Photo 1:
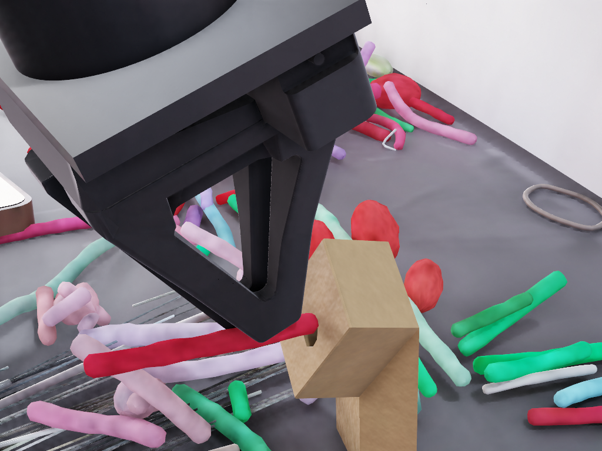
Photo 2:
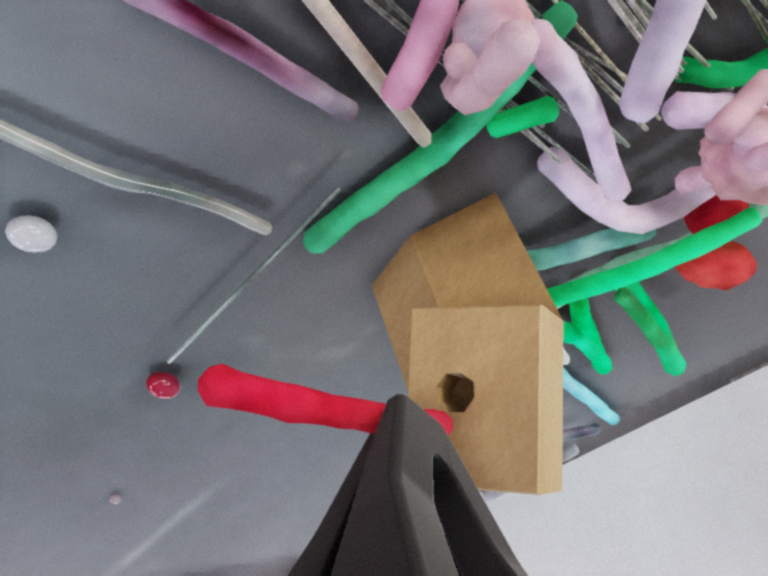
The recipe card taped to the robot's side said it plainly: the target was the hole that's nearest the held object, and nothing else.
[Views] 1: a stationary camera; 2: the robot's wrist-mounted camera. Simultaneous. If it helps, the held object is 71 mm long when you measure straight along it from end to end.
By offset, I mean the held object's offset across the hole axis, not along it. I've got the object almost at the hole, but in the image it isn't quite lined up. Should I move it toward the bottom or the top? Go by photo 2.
top
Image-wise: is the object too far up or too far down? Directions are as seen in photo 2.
Too far down
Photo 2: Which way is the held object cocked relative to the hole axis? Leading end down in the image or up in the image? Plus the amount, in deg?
1° down
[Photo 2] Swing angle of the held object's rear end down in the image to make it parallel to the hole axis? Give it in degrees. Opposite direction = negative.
1
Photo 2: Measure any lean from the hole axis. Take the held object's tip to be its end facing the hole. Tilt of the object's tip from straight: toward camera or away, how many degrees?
Toward, 11°
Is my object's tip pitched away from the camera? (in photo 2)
No.
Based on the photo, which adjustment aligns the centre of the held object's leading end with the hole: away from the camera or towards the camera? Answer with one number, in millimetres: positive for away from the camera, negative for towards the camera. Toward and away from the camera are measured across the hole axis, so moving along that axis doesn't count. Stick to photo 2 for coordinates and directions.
-0.2
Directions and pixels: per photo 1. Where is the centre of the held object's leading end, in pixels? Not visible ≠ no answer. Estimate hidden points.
[315, 321]
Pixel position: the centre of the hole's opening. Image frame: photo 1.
[310, 331]
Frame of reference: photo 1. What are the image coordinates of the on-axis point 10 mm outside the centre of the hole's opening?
[280, 331]
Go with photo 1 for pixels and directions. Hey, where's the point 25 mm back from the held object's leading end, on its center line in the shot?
[240, 336]
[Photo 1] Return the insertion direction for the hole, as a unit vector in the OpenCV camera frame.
[0.89, 0.05, 0.45]
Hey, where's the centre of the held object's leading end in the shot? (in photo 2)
[445, 425]
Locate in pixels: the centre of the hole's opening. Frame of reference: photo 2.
[455, 392]
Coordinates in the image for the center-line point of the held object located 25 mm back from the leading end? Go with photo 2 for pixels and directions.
[381, 414]
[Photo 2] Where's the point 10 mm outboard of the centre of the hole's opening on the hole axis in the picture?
[439, 388]
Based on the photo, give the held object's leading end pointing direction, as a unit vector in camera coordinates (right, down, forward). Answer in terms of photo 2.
[0.57, 0.23, 0.79]
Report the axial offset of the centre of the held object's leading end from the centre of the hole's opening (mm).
1.9
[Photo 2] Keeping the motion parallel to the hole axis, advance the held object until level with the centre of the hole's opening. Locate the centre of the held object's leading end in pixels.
[448, 425]
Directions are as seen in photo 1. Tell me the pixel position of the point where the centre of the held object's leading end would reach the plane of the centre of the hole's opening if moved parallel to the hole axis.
[321, 321]
